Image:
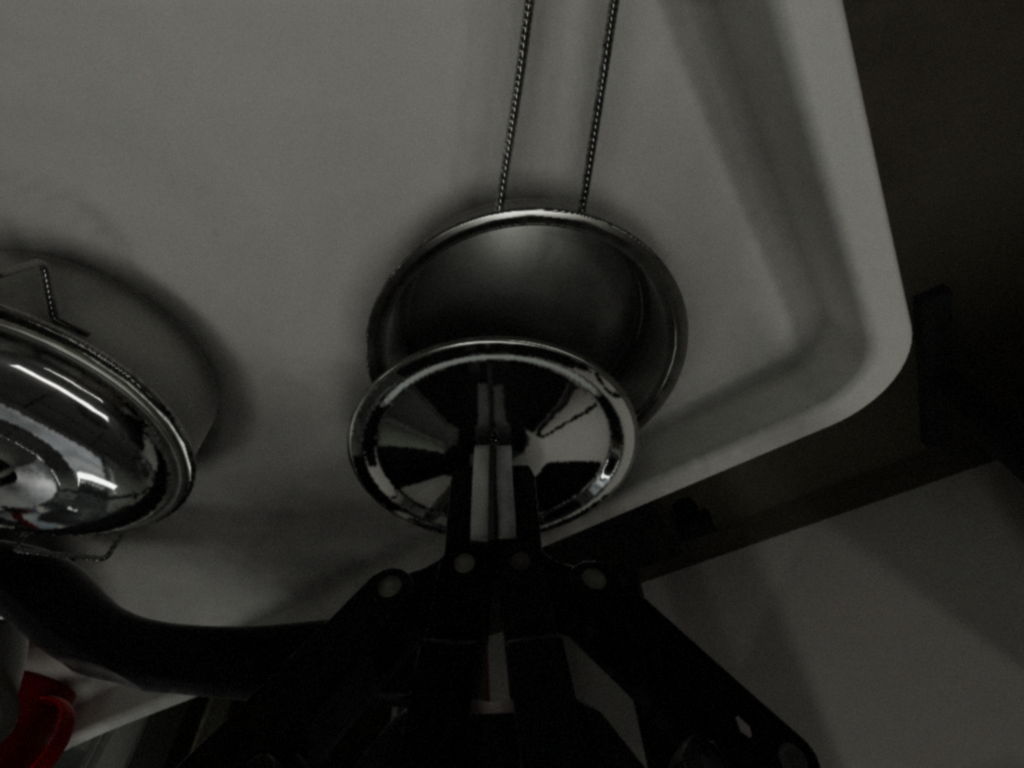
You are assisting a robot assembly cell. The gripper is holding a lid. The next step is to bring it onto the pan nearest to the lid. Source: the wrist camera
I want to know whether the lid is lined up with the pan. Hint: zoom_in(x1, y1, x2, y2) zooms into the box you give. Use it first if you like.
zoom_in(180, 140, 740, 700)
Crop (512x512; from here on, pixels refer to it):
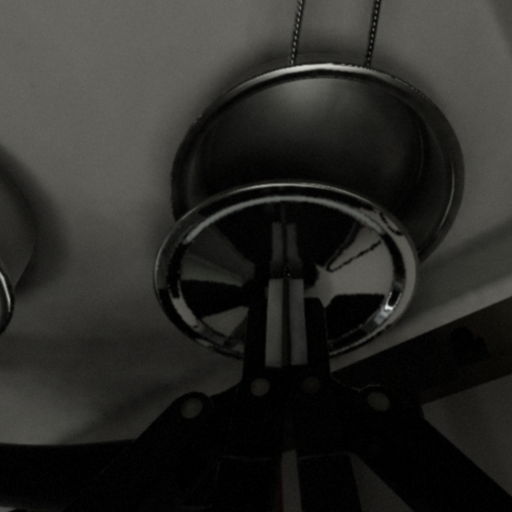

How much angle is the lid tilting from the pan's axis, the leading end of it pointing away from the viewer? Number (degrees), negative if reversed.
-1

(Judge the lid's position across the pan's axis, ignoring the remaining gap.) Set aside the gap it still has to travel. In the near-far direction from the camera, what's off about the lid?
It's too far from the camera.
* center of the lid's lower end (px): [287, 284]
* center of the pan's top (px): [318, 208]
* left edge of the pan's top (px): [172, 218]
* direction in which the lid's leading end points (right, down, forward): [-0.05, -0.64, 0.77]
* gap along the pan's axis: 1.9 mm
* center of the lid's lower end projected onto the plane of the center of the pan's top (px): [287, 280]
